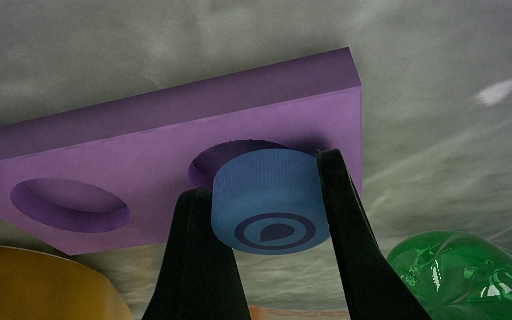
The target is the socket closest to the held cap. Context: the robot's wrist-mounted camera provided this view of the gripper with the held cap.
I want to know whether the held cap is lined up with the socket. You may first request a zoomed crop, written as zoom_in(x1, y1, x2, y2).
zoom_in(140, 10, 450, 320)
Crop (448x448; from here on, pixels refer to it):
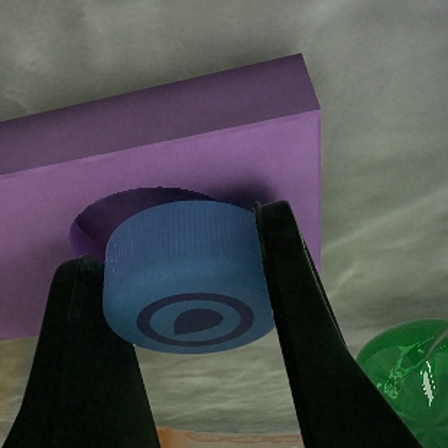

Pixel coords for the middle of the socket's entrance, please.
(157, 245)

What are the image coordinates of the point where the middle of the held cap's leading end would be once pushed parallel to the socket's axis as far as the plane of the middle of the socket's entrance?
(190, 242)

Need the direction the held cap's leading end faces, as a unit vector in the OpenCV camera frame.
[-0.01, -0.78, 0.63]

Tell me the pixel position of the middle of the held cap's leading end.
(191, 255)

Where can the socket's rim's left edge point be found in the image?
(69, 248)

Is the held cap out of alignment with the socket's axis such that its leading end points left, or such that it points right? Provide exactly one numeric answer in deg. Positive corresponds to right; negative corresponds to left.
+1

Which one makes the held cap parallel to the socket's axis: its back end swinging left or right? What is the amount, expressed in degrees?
1° right

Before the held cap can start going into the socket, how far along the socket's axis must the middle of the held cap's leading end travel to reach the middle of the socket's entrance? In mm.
3.1 mm

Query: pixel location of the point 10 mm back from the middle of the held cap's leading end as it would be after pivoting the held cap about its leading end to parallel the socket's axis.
(194, 302)

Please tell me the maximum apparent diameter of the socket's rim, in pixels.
177

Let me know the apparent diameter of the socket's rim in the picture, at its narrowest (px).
102
